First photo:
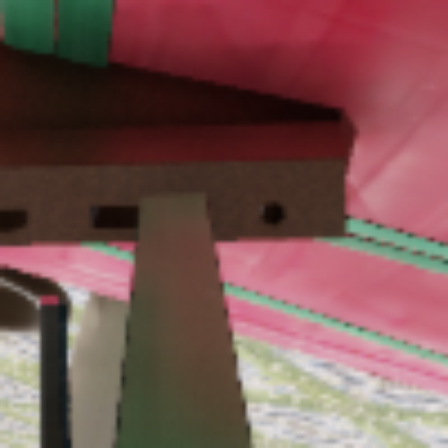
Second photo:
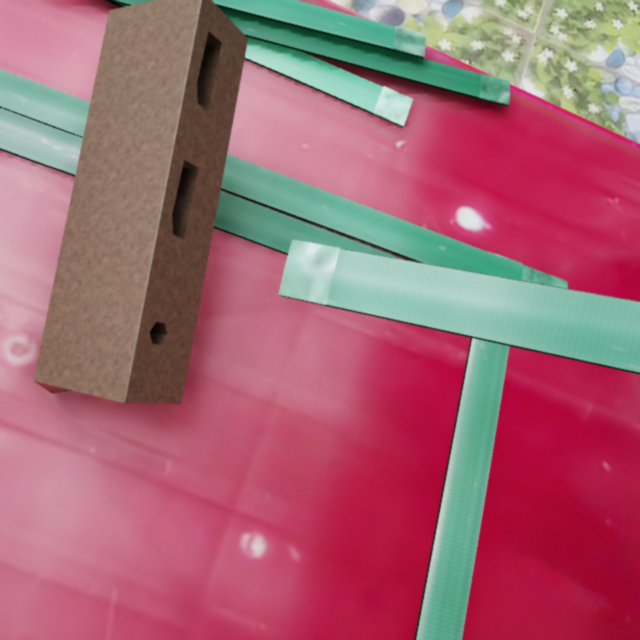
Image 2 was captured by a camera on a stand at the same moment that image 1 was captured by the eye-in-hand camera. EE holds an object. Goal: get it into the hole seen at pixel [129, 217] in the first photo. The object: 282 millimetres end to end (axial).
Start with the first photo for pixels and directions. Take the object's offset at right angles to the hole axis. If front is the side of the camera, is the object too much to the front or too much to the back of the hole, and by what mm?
Too much to the front, 17.3 mm.
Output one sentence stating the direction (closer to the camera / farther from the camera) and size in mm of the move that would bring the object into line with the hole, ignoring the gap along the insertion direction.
Move it 17.3 mm farther from the camera.
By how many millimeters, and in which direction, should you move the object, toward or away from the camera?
17.3 mm away from the camera
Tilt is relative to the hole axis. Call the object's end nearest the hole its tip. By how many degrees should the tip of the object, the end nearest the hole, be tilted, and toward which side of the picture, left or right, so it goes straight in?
2° to the right
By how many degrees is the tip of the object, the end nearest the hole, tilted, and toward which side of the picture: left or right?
2° to the left
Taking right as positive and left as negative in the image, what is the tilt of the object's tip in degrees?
-2°
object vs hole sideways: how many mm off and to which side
9.0 mm, right
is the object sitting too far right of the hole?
yes
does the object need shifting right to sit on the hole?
no
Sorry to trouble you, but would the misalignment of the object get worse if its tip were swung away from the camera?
Yes
